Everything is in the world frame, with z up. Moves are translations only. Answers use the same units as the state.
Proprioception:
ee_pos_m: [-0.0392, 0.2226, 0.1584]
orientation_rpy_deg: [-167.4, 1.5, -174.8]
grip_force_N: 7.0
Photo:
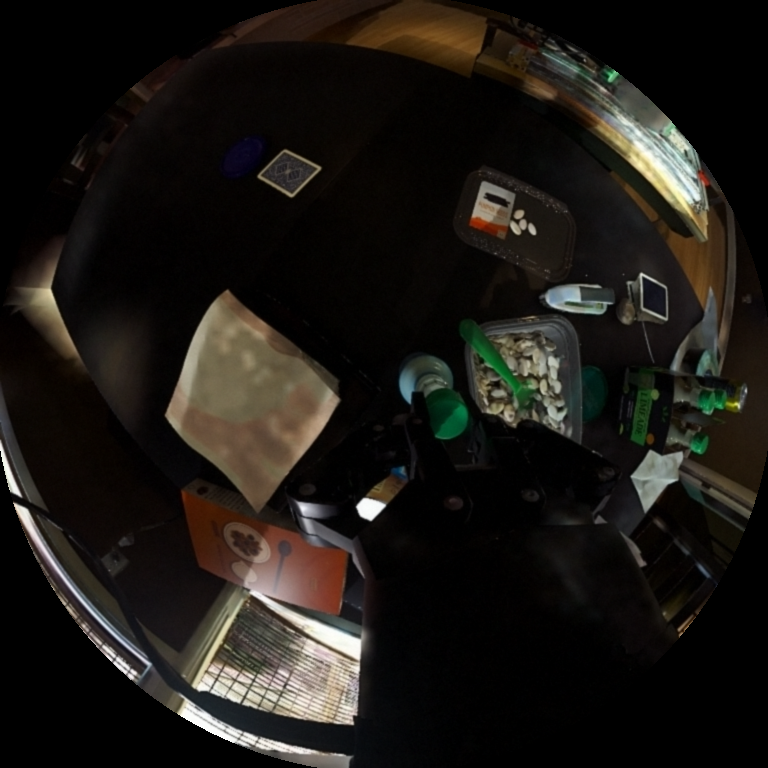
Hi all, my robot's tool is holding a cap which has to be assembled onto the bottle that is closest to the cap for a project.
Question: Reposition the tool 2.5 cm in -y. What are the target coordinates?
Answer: [-0.0392, 0.1976, 0.1584]

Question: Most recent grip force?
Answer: 7.0 N
